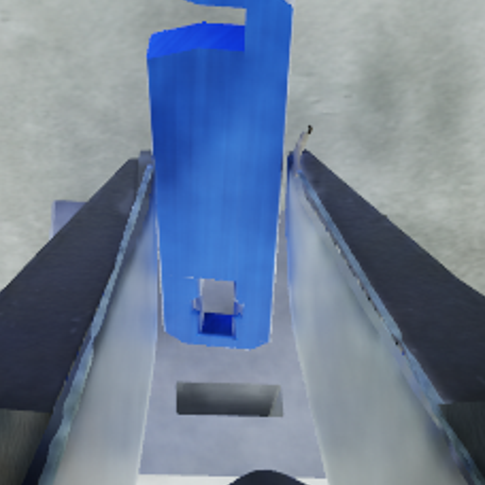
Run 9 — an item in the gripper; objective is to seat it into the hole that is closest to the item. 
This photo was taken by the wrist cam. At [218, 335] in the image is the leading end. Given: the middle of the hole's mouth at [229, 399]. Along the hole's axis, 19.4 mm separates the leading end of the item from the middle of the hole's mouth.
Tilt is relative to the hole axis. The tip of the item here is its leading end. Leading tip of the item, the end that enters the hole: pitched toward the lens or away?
Away
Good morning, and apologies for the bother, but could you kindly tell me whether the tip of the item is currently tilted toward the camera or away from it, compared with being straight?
Away
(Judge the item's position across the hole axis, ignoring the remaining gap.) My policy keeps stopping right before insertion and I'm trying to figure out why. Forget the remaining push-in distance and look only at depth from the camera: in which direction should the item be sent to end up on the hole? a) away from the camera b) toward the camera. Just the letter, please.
a
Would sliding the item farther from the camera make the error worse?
No
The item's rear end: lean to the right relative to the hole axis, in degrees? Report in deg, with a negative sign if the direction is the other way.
-6
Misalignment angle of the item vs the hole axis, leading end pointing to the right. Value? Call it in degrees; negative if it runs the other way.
6
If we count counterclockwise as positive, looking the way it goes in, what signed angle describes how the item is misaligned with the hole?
-9°
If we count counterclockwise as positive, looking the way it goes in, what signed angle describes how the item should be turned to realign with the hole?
9°
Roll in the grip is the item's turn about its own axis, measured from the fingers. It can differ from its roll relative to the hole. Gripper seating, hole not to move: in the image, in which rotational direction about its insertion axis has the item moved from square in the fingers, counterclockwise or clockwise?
Clockwise
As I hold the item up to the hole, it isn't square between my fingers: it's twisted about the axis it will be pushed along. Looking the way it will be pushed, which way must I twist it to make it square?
Counterclockwise
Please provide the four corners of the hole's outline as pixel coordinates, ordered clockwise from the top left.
[175, 381], [280, 384], [284, 417], [176, 414]
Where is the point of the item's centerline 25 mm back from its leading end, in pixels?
[218, 242]
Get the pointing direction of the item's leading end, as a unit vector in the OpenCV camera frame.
[0.02, 0.72, 0.69]
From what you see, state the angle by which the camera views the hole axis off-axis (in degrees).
29
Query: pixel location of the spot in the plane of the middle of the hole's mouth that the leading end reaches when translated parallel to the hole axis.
[203, 398]
